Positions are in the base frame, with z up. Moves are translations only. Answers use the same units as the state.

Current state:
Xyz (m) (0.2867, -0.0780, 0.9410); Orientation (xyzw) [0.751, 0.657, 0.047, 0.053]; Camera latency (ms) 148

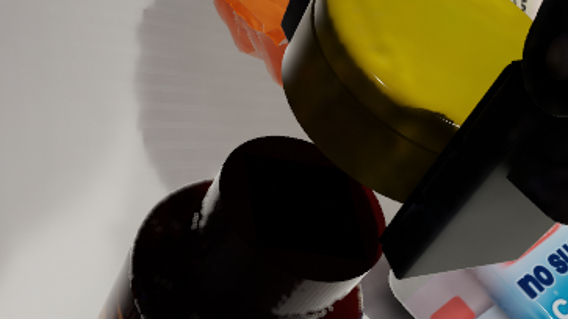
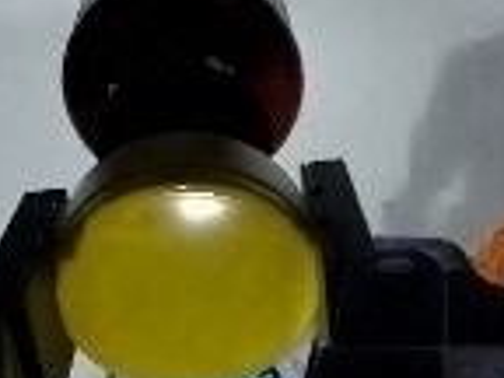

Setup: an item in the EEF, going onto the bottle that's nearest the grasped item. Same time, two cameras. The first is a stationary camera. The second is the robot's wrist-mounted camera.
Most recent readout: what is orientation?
[0.751, 0.657, 0.047, 0.053]
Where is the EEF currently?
(0.2867, -0.0780, 0.9410)
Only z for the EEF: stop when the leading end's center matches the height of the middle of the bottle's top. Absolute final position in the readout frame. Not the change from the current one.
(0.2867, -0.0780, 0.9163)
